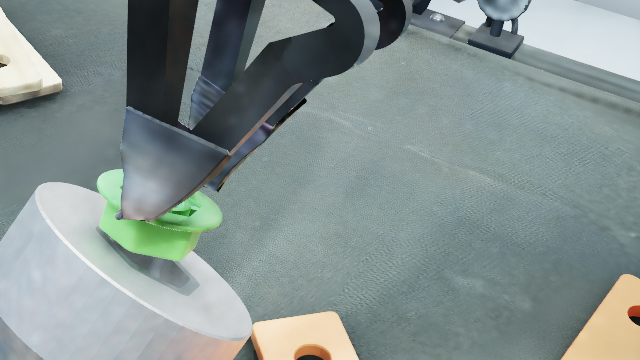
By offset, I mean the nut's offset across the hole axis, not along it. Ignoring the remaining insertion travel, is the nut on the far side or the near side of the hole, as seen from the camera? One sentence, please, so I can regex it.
It is on the near side.
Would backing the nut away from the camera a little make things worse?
No
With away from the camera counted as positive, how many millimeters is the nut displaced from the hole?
-5 mm
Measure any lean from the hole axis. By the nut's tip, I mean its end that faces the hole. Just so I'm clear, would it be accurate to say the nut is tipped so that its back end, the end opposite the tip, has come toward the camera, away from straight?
Yes
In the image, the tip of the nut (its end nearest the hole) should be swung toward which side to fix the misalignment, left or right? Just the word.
left
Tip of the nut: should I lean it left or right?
Left.
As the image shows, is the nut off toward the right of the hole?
No
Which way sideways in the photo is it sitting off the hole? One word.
left
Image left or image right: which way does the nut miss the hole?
Image left
